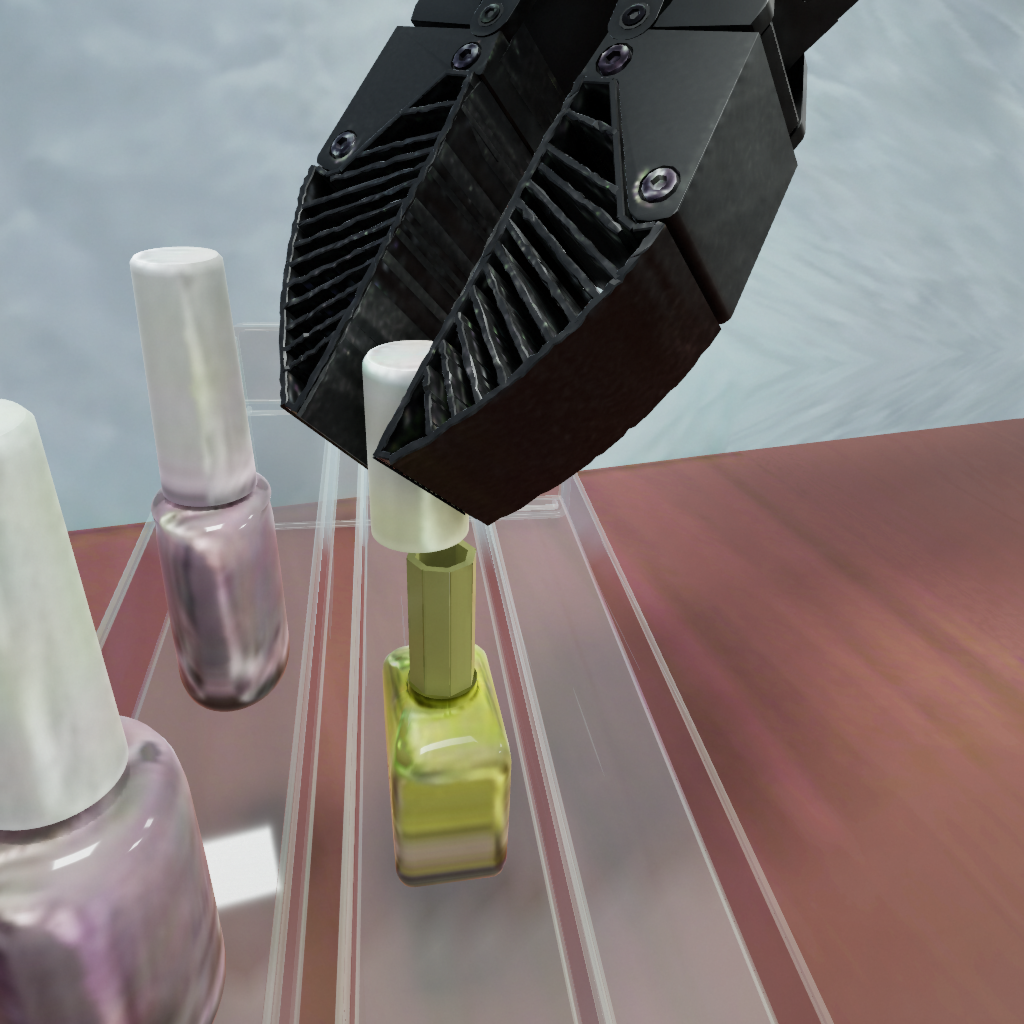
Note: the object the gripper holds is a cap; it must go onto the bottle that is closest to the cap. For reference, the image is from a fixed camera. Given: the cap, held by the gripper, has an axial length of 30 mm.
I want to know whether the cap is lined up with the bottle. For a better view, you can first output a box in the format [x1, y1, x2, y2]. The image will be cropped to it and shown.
[280, 320, 600, 640]
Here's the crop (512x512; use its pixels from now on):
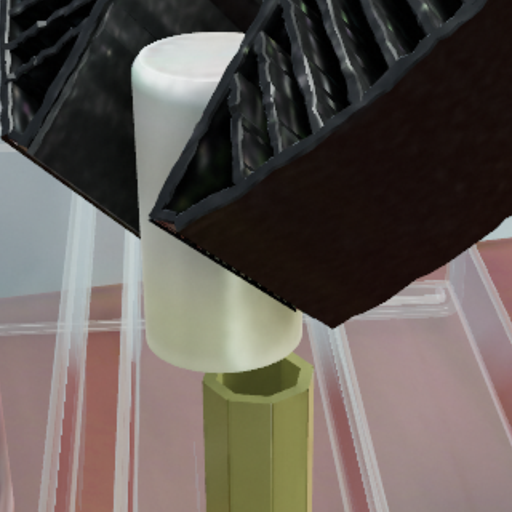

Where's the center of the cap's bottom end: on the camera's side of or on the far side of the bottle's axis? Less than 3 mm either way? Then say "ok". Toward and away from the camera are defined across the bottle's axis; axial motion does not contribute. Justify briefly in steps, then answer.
Bottom at [224, 332], bottle at [258, 374]
Gap along the axis ≈ 6.3 mm
Pushed straight on, it lands at [225, 384]
Its miss has a component of 9.6 px towards the camera
Scale that way ≈ 4.9 px/mm
Offset = 9.6 / 4.9 = 2.0 mm
=> ok

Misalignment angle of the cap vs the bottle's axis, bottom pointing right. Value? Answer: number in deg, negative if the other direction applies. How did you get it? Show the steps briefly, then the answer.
Bottom at [224, 332]
30 mm back along its center line: [215, 55]
If it were straight, that would be at [218, 55]
The difference has a component of 3.0 px left
At about 10.7 px/mm, that's 3.0 / 10.7 = 0.3 mm
Its top leans asin(0.3 / 30) = 1° that way, so its bottom points right
=> 1

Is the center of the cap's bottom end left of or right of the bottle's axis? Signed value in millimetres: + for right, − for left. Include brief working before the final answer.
Bottom at [224, 332], bottle at [258, 374]
Gap along the axis ≈ 6.3 mm
Pushed straight on, it lands at [225, 384]
Its miss has a component of 33.3 px left
Scale that way ≈ 9.37 px/mm
Offset = 33.3 / 9.37 = 3.6 mm
=> -3.6

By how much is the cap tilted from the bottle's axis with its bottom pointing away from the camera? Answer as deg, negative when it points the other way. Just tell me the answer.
0

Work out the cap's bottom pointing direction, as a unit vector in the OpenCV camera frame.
[-0.02, 0.88, 0.48]

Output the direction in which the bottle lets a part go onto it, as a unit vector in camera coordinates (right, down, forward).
[-0.03, 0.88, 0.48]

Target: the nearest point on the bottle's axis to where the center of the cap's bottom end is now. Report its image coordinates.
[258, 322]
